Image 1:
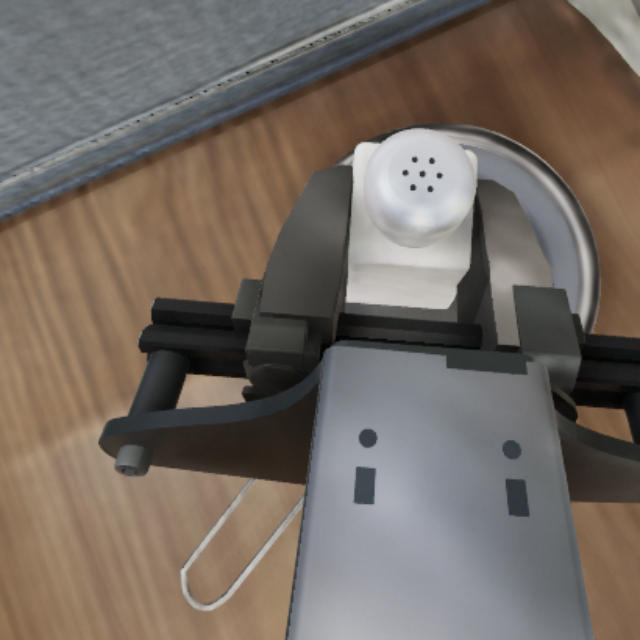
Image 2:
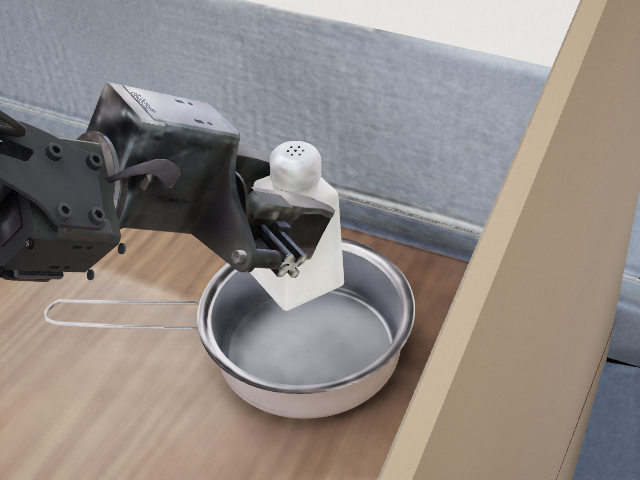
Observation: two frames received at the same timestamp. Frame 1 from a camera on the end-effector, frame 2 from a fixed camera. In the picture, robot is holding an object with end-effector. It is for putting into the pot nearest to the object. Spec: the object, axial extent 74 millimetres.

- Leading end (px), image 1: (398, 252)
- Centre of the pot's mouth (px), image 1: (443, 272)
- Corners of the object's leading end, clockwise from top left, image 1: (349, 197), (453, 205), (449, 310), (340, 302)
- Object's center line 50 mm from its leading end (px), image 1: (411, 209)
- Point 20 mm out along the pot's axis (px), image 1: (452, 265)
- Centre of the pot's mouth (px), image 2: (305, 306)
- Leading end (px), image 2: (296, 278)
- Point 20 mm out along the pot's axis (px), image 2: (302, 276)
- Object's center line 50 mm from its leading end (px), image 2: (295, 195)
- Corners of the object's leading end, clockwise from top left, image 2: (247, 271), (306, 246), (345, 285), (284, 313)
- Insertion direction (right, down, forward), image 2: [0.05, 0.74, 0.67]
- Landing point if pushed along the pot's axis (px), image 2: (296, 284)
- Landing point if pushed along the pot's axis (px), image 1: (397, 254)

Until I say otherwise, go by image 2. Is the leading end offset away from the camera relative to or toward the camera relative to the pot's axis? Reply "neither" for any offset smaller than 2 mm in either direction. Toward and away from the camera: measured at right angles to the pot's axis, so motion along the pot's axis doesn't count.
Away

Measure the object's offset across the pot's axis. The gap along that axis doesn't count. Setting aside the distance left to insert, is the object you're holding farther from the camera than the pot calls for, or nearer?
Farther

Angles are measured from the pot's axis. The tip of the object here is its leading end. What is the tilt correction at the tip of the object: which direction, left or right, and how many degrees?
Right, 4.0°

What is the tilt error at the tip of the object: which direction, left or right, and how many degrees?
Left, 4.0°

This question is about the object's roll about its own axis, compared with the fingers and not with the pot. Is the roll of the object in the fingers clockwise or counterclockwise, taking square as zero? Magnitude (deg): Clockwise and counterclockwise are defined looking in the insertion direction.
Counterclockwise, 0.4°

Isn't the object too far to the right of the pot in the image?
No
